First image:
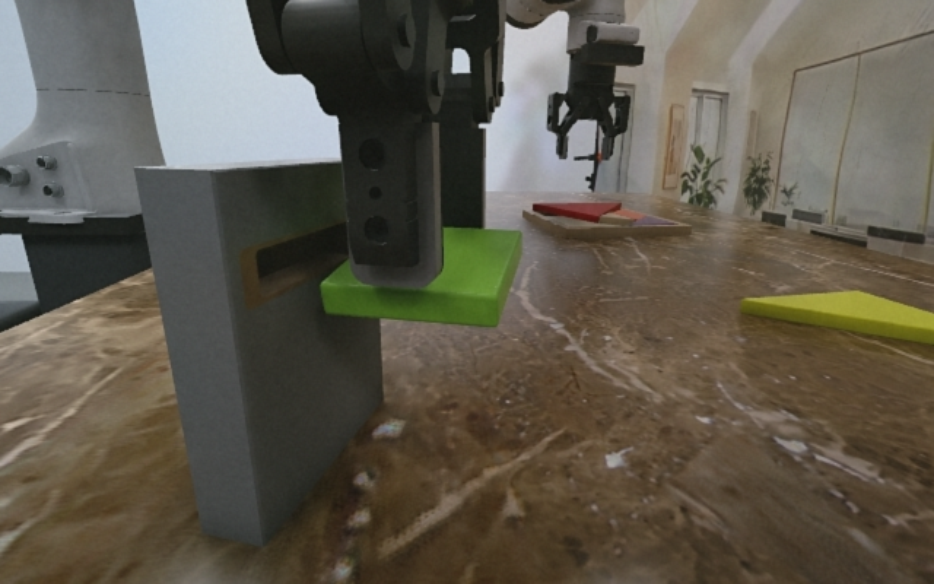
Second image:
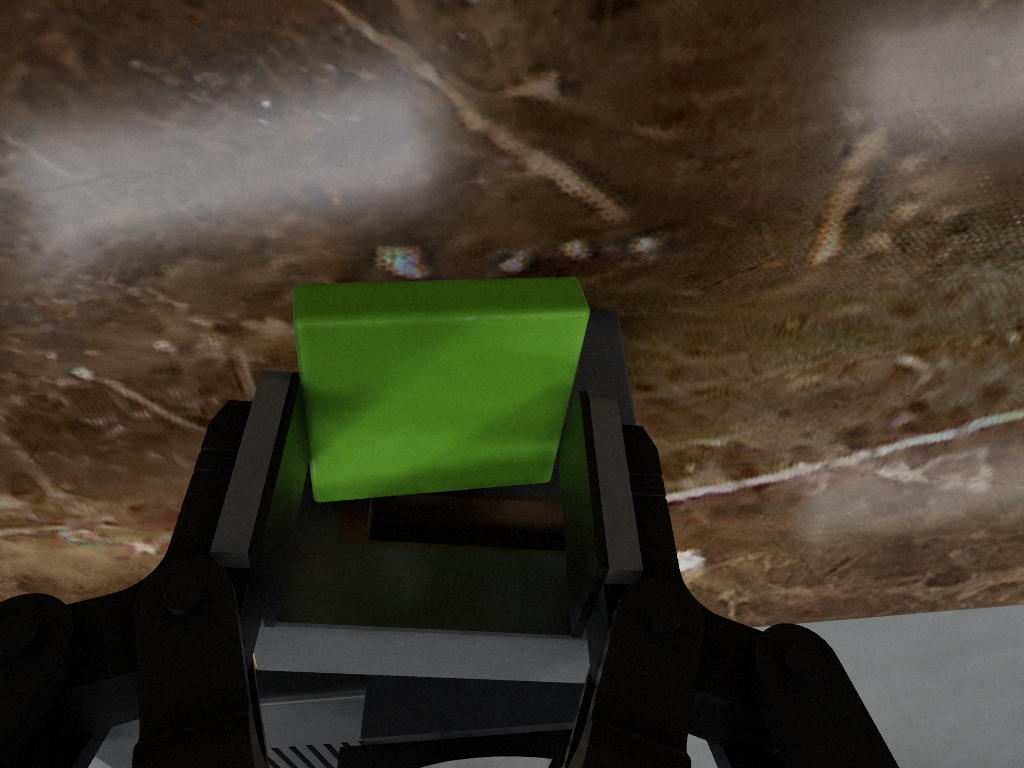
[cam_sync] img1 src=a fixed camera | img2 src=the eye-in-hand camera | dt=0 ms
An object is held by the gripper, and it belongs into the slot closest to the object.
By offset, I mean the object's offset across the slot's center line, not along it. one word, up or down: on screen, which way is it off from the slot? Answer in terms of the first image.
down
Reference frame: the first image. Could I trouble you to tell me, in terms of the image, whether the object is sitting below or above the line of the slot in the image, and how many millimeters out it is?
Below, 2.3 mm
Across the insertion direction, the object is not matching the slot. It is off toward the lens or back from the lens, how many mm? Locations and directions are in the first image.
Back from the lens, 13.7 mm.
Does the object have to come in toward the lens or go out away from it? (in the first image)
in
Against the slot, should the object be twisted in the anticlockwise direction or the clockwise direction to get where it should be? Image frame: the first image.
clockwise
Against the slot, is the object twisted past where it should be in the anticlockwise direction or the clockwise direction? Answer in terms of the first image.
anticlockwise
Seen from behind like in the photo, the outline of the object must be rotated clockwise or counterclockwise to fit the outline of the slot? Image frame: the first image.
clockwise
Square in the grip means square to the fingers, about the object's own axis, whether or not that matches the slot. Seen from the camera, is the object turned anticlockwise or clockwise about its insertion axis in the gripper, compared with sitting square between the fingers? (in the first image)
Anticlockwise
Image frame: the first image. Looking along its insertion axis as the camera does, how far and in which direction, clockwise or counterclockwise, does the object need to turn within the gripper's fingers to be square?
It needs to turn 10° clockwise in the fingers.
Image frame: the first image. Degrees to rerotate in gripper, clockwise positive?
+10°
